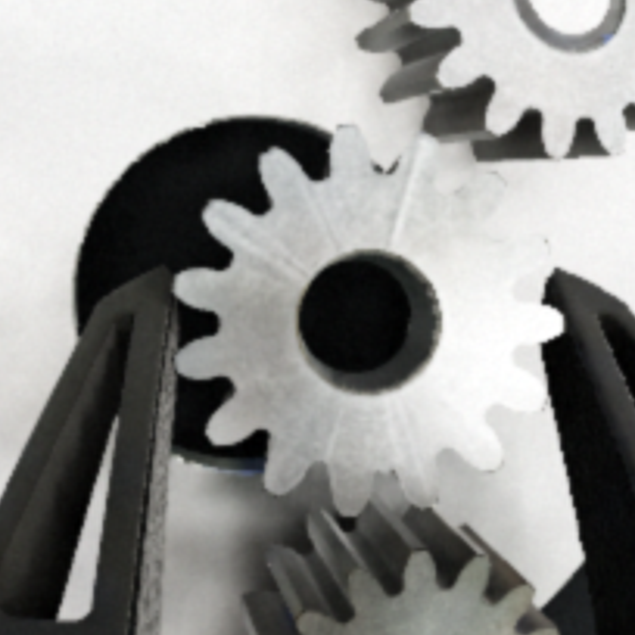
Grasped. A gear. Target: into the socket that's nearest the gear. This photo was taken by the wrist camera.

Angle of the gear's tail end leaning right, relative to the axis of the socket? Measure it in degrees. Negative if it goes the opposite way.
-11

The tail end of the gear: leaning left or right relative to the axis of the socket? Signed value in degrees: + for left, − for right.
11

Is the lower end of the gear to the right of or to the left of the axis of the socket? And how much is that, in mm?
right, 11 mm

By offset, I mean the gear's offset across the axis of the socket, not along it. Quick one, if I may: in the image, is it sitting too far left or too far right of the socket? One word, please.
right

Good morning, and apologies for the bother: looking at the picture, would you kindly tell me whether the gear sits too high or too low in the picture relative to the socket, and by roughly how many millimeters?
Too low, by 2 mm

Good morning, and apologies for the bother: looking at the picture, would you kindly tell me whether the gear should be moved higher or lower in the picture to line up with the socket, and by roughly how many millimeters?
Higher, by 2 mm

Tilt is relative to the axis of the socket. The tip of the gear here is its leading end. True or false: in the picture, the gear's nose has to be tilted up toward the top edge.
True
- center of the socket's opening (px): (255, 297)
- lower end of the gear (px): (354, 316)
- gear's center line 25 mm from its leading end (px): (368, 321)
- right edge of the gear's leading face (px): (513, 315)
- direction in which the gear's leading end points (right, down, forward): [0.00, -0.19, 0.98]

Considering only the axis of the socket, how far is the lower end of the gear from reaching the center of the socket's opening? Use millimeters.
Hard to tell from nearly end-on: about 5 to 20 mm. A look from the side would help.
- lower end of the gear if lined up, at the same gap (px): (268, 306)
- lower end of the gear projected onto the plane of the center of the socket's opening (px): (335, 306)
